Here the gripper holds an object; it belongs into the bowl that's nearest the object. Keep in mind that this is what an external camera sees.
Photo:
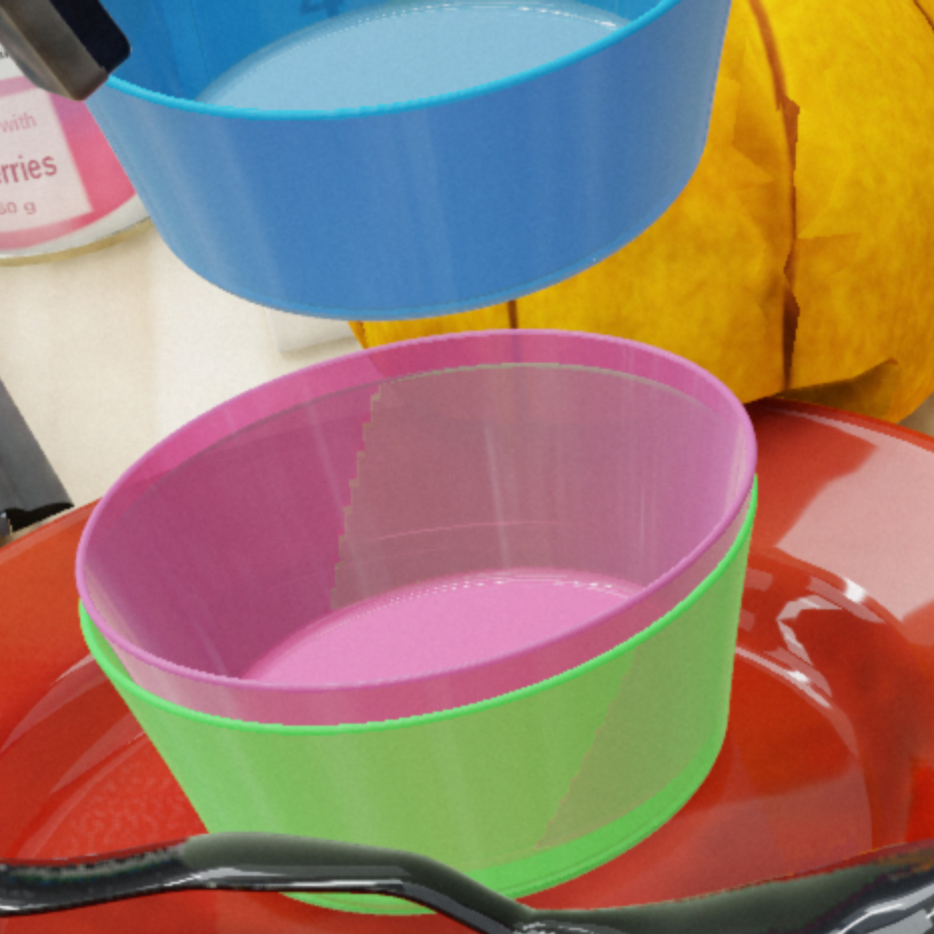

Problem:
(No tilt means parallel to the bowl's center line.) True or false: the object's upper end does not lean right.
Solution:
false
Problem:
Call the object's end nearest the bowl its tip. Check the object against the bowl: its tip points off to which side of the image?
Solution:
Left
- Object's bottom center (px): [428, 159]
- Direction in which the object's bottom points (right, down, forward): [0.15, 0.70, 0.69]
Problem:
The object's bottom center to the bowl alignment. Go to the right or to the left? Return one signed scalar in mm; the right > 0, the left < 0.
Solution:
-15.1
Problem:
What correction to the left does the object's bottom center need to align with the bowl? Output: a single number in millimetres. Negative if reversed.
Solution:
15.1
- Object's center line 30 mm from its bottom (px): [402, 6]
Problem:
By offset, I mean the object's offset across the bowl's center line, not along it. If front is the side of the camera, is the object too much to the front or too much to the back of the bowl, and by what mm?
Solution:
Too much to the back, 29.1 mm.
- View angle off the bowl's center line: 61°
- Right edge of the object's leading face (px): [700, 104]
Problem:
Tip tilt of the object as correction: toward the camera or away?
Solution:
As correction, the tip should be tilted 10° toward the camera.
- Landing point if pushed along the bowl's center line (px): [479, 400]
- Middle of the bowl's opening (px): [412, 496]
